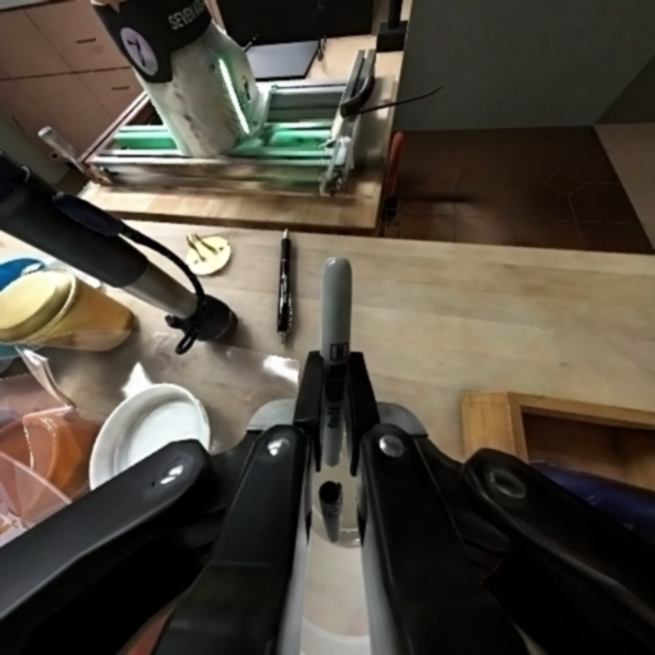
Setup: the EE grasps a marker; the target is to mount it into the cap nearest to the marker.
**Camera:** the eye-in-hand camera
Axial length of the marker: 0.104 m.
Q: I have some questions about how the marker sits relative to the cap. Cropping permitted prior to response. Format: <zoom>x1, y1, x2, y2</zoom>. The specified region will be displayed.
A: <zoom>250, 380, 390, 520</zoom>
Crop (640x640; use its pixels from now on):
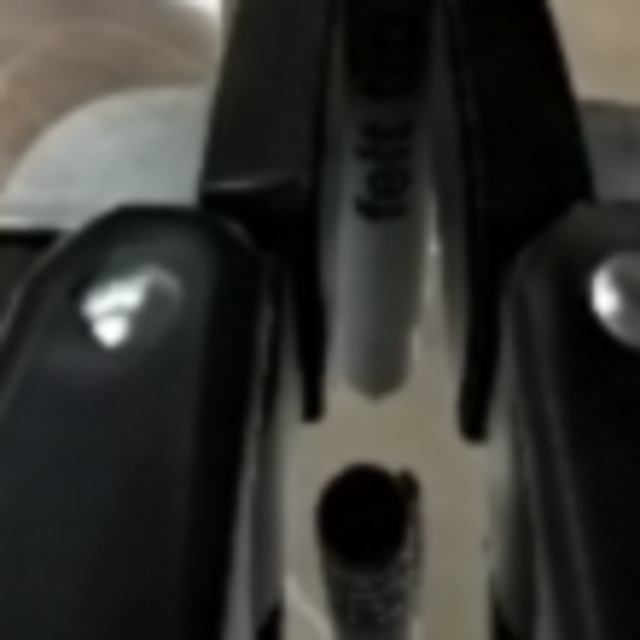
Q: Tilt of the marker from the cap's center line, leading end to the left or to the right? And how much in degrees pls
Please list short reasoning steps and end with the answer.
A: Leading end at (374, 396)
50 mm back along its center line: (384, 46)
If it were straight, that would be at (344, 52)
The difference has a component of 40.6 px to the right
At about 10.58 px/mm, that's 40.6 / 10.58 = 3.8 mm
Its tail end leans asin(3.8 / 50) = 4° that way, so its leading end points to the left
Answer: left, 4°
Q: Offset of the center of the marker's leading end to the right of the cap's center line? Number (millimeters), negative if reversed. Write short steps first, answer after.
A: Leading end at (374, 396), cap at (362, 513)
Gap along the axis ≈ 26.6 mm
Pushed straight in, it lands at (386, 532)
Its miss has a component of 21.9 px to the right
Scale that way ≈ 7.81 px/mm
Offset = 21.9 / 7.81 = 2.8 mm
Answer: 2.8
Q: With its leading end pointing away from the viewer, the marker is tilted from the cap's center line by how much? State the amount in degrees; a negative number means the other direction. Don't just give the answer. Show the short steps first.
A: If it were straight, the marker would be seen about 32° from end-on
It's seen about 33° from end-on
Its tail end leans 33 - 32 = 1° away from the viewer, so its leading end points toward the viewer
Answer: -1
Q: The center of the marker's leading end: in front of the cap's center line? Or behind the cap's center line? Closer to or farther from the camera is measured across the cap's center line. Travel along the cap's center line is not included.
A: in front
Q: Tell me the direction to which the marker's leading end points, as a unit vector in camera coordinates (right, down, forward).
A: [-0.01, 0.92, 0.38]
